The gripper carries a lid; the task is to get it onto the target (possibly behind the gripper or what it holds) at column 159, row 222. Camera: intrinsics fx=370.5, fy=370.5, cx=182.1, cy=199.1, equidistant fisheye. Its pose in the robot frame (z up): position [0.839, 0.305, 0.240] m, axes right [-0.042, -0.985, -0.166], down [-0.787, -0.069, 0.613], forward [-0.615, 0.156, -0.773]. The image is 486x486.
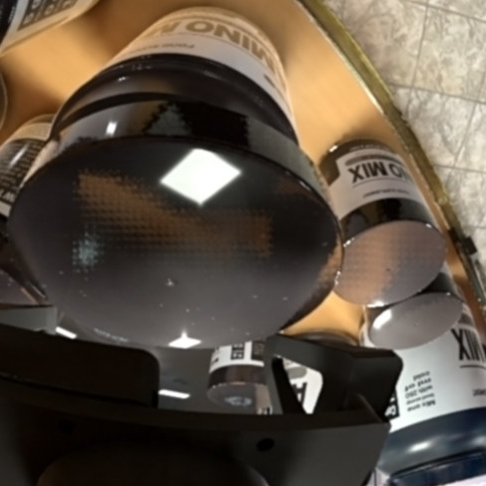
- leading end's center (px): (175,241)
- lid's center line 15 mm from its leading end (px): (172,272)
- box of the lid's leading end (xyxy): [24, 100, 333, 316]
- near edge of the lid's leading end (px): (221,106)
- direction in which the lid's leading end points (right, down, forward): [0.07, -0.69, 0.72]
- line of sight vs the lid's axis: 51 deg
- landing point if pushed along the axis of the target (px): (180,224)

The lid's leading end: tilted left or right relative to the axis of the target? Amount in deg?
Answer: left, 6 deg

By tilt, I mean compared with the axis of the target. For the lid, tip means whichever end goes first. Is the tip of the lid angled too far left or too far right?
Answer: Too far left

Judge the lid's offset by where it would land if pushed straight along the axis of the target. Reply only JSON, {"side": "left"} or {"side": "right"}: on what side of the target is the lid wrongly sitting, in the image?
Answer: {"side": "right"}

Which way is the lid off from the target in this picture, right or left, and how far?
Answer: Right, 8.3 mm

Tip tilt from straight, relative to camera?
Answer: 4° toward the camera.

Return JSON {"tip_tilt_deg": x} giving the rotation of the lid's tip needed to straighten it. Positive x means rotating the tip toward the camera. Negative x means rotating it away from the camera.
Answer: {"tip_tilt_deg": -4}

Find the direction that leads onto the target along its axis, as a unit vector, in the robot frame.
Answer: [0.00, 0.00, -1.00]

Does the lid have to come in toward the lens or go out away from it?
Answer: out

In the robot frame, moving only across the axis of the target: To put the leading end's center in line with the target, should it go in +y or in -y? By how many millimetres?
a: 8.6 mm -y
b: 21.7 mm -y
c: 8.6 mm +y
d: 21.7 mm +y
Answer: c

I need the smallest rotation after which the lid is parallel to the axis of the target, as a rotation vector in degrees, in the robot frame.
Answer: [-5, 6, 0]
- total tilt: 8 deg
